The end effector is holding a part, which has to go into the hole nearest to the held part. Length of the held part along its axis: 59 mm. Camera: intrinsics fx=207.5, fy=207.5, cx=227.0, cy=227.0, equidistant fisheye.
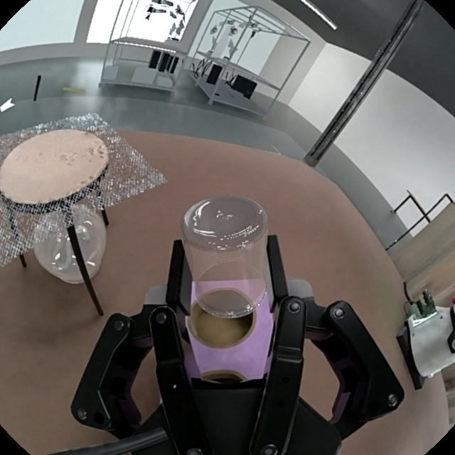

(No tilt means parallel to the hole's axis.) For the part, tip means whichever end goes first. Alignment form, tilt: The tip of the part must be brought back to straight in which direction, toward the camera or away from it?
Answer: The tip must be brought back 2° away from the camera.
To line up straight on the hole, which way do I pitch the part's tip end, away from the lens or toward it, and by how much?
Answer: Away from the lens, 2°
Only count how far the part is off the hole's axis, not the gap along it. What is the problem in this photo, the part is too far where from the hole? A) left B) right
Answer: B
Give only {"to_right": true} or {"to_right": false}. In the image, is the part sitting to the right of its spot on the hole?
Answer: {"to_right": true}
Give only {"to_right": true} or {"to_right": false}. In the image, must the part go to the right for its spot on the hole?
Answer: {"to_right": false}
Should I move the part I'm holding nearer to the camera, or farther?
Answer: I should move it nearer.
